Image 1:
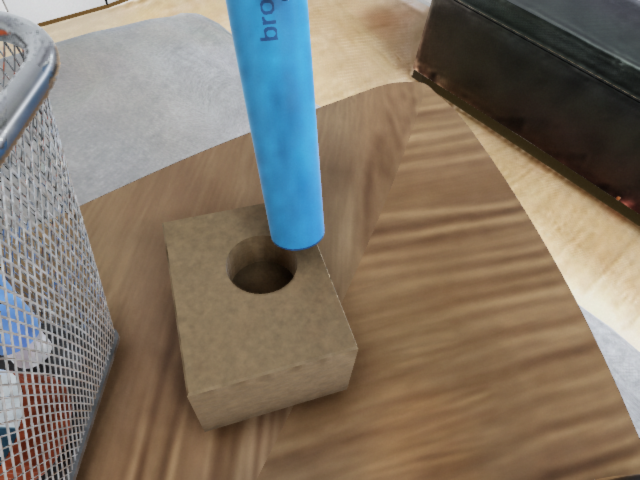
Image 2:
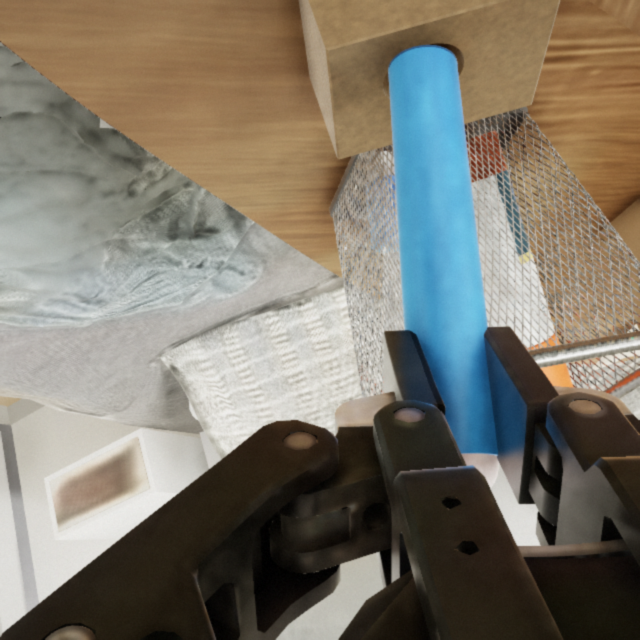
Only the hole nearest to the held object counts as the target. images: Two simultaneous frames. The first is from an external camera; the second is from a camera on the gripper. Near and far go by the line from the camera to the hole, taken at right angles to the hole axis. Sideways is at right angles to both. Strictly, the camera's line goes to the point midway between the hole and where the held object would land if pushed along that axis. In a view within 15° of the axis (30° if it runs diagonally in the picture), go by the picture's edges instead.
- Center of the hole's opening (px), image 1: (261, 263)
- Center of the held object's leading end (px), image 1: (297, 232)
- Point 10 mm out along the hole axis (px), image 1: (260, 244)
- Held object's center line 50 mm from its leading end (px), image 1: (276, 76)
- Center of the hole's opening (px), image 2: (423, 75)
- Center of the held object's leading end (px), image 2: (422, 67)
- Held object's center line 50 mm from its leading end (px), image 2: (438, 251)
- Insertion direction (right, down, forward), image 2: [-0.27, -0.89, 0.38]
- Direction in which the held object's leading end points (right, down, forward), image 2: [-0.03, -0.95, 0.32]
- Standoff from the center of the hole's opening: 7.4 mm
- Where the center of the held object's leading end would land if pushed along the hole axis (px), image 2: (413, 45)
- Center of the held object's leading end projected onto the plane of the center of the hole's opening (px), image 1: (297, 246)
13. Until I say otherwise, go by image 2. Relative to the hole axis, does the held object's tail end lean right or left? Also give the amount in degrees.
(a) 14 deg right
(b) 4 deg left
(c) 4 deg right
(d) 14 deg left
d
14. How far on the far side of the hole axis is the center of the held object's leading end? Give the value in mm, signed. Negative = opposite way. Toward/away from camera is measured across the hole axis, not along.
-13.2
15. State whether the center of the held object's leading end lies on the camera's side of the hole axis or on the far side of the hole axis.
Camera's side
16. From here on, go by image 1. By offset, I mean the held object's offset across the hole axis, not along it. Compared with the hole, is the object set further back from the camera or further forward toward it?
Further back
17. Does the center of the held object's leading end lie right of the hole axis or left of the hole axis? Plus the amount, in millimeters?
Right, 11.7 mm
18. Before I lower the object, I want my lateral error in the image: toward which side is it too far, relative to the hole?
The right.
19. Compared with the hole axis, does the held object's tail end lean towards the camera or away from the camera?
Away
